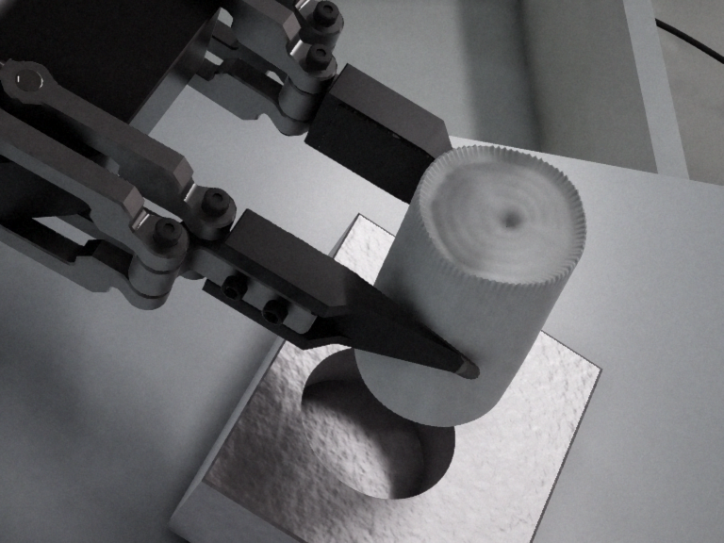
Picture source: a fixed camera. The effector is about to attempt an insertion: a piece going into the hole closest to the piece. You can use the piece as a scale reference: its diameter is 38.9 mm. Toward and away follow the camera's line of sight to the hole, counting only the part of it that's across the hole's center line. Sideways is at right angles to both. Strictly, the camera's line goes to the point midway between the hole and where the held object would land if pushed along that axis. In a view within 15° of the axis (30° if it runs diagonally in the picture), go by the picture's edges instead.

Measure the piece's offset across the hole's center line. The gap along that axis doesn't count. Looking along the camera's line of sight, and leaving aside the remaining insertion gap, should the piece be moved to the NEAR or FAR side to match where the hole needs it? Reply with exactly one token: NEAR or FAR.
NEAR
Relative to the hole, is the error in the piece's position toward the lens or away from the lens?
Away from the lens
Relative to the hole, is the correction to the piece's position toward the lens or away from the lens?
Toward the lens
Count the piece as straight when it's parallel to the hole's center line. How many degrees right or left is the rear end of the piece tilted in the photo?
9° left.
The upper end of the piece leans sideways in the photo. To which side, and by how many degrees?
Left, 9°
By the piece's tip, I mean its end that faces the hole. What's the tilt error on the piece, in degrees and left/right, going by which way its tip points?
9° right
